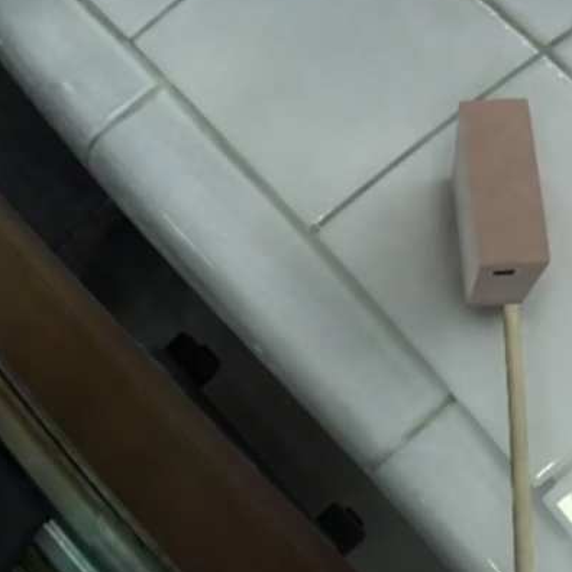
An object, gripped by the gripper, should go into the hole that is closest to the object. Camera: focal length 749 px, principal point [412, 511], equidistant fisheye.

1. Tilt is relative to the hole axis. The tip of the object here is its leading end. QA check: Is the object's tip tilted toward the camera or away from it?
The tip is tilted 15° away from the camera.

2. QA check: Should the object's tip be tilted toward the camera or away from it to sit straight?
The tip should be tilted 15° toward the camera.

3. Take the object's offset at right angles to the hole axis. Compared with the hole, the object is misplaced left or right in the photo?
Right

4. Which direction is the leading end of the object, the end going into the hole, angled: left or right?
right
